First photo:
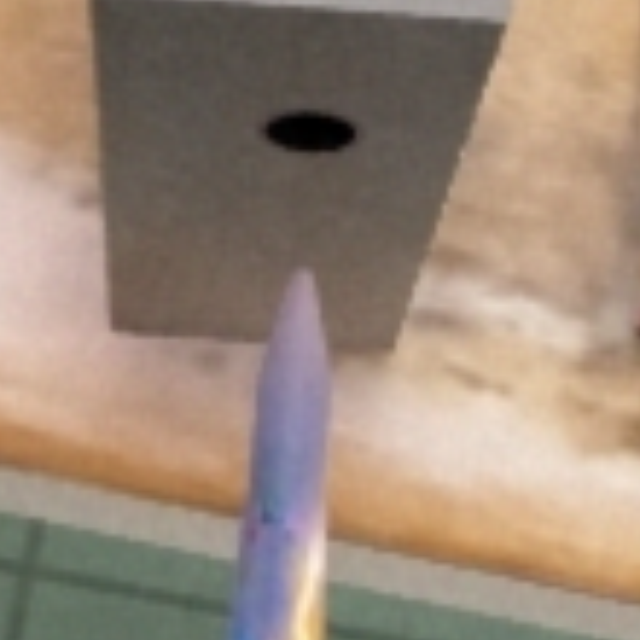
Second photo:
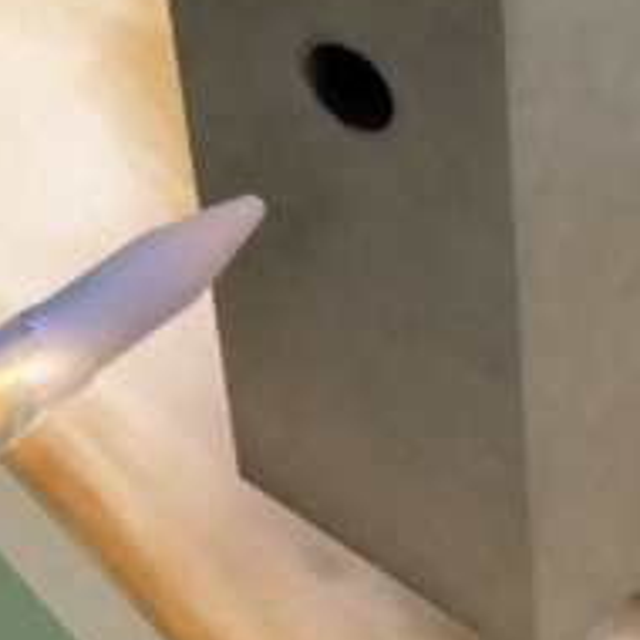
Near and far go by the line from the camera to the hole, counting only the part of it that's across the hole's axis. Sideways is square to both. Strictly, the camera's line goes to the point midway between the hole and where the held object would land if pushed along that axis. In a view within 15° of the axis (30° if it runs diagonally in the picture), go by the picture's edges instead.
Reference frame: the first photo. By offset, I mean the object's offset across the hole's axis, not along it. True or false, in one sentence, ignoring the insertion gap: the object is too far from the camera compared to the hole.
True, it is too far from the camera.
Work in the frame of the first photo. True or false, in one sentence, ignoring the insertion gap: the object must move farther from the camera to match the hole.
False, it must not move farther from the camera.
